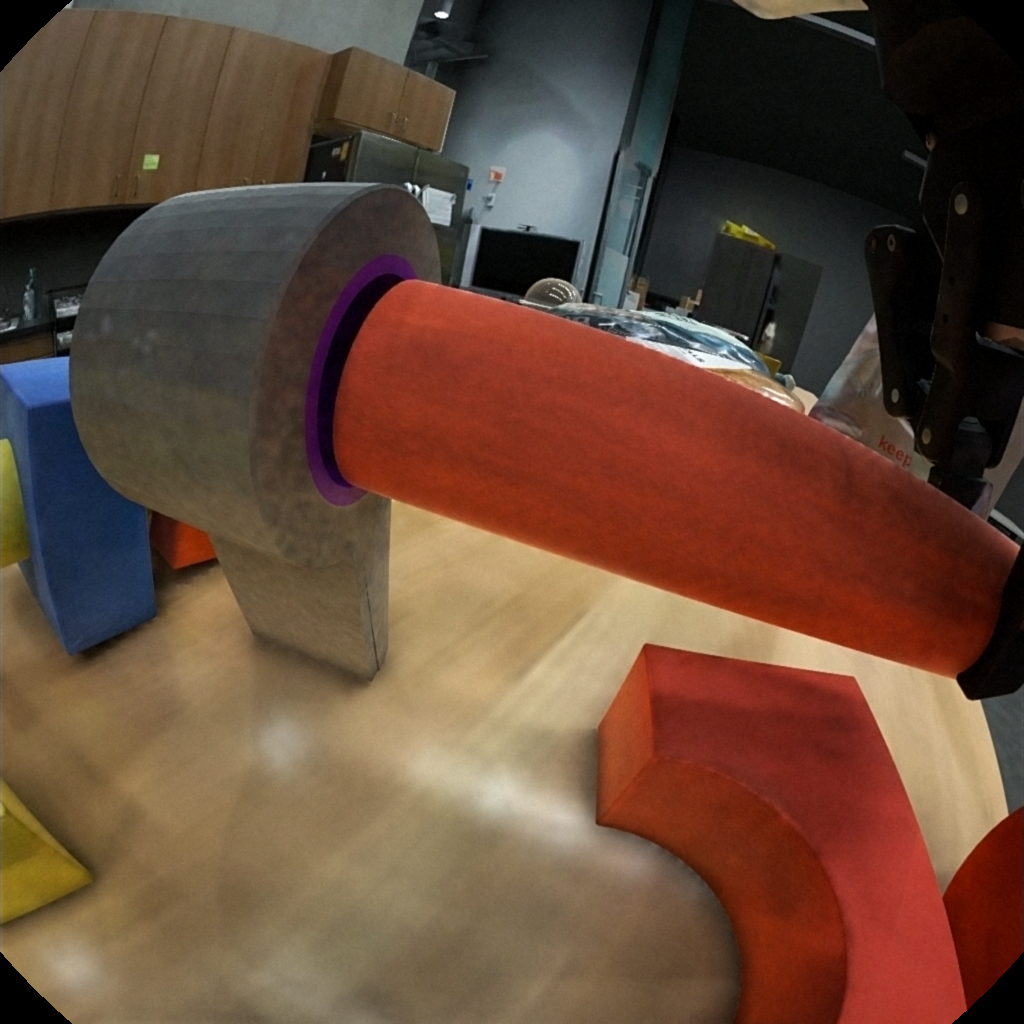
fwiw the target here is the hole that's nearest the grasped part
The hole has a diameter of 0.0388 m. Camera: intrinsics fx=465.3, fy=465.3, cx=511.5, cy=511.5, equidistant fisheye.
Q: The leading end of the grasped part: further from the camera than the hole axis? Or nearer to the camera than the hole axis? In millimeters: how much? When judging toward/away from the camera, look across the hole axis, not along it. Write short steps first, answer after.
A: Leading end at (388, 383), hole at (375, 381)
Gap along the axis ≈ 2.3 mm
Pushed straight in, it lands at (376, 381)
Its miss has a component of 0.4 px further from the camera
Scale that way ≈ 2.19 px/mm
Offset = 0.4 / 2.19 = 0.2 mm
=> 0.2 mm further
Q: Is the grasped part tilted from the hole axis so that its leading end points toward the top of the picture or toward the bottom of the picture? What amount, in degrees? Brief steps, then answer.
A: Leading end at (388, 383)
50 mm back along its center line: (665, 473)
If it were straight, that would be at (671, 454)
The difference has a component of 19.5 px toward the bottom of the picture
At about 5.93 px/mm, that's 19.5 / 5.93 = 3.3 mm
Its rear end leans asin(3.3 / 50) = 4° that way, so its leading end points toward the top of the picture
=> 4° up
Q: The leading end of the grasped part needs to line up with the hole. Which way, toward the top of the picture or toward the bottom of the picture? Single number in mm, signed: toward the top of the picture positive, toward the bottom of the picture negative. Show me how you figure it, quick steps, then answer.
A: Leading end at (388, 383), hole at (375, 381)
Gap along the axis ≈ 2.3 mm
Pushed straight in, it lands at (376, 381)
Its miss has a component of 0.9 px toward the top of the picture
Scale that way ≈ 5.67 px/mm
Offset = 0.9 / 5.67 = 0.2 mm
=> -0.2
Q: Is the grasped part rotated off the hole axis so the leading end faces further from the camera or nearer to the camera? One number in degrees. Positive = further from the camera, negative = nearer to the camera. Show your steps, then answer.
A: Leading end at (388, 383)
50 mm back along its center line: (665, 473)
If it were straight, that would be at (671, 454)
The difference has a component of 0.0 px further from the camera
At about 1.45 px/mm, that's 0.0 / 1.45 = 0.0 mm
Its rear end leans asin(0.0 / 50) = 0° that way
=> 0
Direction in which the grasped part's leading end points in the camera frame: [-0.95, -0.32, 0.04]
